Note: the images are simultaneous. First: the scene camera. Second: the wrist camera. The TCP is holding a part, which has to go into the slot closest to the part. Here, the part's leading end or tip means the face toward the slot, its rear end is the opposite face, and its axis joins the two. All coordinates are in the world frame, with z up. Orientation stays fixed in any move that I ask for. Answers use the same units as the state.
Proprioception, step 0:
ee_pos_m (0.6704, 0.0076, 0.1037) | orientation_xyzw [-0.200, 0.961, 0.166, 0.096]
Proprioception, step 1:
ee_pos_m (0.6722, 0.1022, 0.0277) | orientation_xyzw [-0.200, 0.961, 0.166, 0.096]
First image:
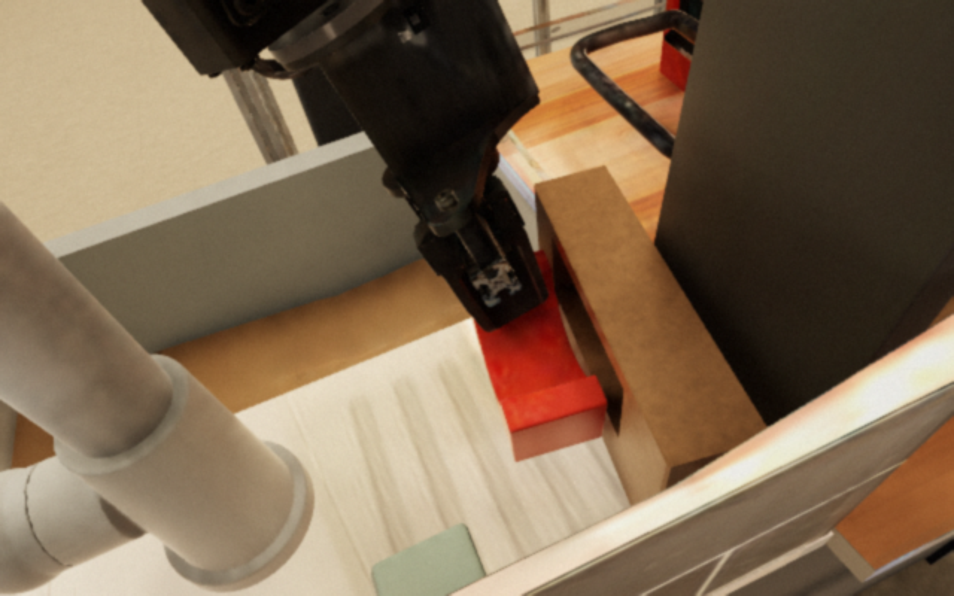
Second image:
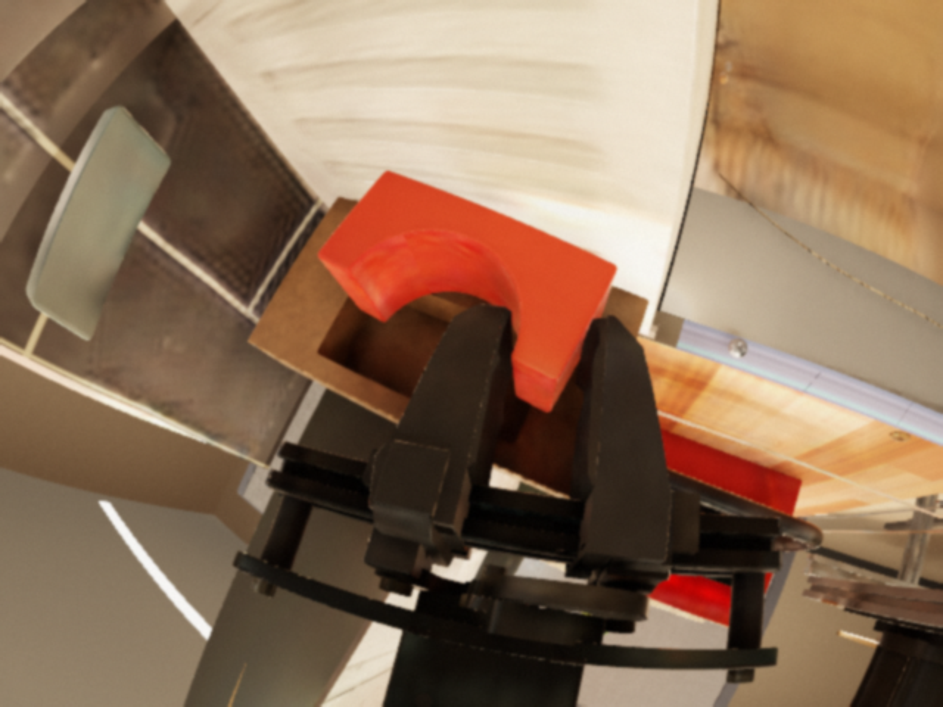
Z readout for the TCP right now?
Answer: 0.0277 m
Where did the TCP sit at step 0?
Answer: (0.6704, 0.0076, 0.1037)
